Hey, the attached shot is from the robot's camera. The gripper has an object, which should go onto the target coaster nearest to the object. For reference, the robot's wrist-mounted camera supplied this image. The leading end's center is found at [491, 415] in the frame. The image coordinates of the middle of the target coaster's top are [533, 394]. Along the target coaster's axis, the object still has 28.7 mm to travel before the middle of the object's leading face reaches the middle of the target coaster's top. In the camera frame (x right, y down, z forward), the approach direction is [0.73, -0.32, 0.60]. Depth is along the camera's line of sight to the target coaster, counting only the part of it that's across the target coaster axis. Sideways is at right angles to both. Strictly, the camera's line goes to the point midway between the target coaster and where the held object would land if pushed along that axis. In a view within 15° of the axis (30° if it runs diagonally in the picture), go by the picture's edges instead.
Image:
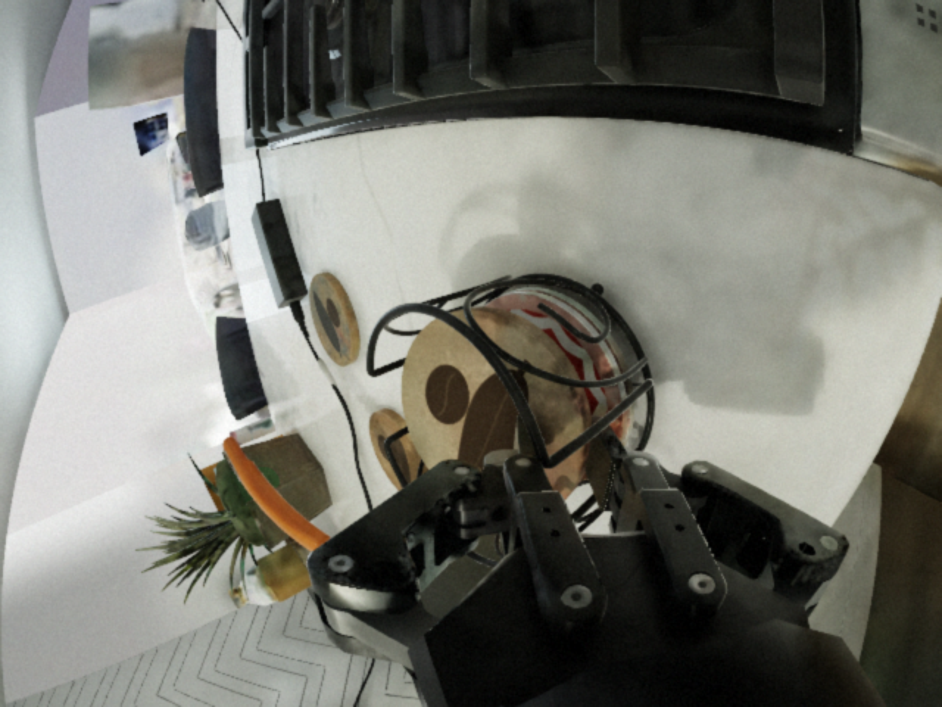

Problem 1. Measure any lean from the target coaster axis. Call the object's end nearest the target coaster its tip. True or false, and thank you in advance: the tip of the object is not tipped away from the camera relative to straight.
False
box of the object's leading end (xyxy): [413, 307, 592, 510]
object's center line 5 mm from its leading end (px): [485, 419]
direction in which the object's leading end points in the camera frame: [0.62, -0.22, 0.76]
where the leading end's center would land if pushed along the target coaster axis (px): [532, 392]
